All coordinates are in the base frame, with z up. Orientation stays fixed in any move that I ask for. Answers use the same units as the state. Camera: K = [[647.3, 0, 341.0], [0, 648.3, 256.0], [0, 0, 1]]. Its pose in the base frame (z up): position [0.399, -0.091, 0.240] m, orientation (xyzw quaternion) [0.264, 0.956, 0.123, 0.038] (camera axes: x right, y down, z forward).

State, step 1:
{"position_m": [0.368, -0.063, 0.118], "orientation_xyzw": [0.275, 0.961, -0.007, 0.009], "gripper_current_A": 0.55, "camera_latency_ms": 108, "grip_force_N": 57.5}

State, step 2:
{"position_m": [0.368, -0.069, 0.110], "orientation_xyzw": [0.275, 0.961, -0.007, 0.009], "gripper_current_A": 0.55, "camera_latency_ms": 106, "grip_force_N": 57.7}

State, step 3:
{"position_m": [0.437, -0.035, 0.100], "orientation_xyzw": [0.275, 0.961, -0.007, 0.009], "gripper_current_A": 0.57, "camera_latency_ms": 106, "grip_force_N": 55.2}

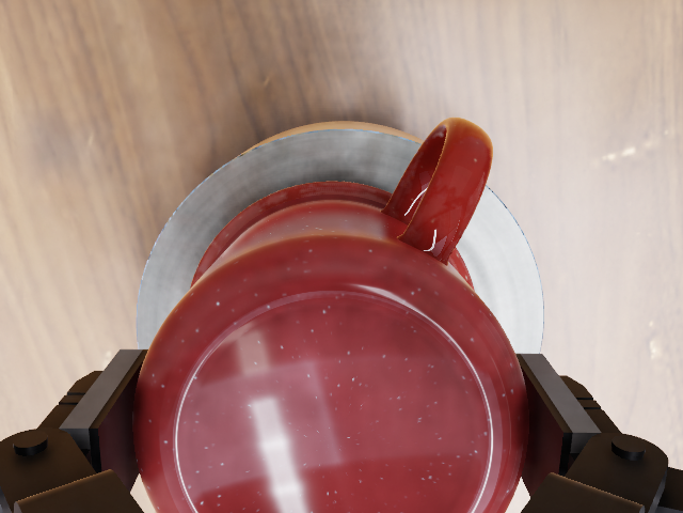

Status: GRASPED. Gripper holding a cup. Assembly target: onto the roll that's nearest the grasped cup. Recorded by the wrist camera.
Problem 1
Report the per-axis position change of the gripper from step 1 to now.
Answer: [0.069, 0.028, -0.018]

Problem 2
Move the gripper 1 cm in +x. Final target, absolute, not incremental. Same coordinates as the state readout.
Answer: [0.447, -0.035, 0.100]

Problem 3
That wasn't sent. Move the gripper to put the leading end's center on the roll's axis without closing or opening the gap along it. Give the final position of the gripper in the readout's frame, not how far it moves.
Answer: [0.441, -0.025, 0.100]
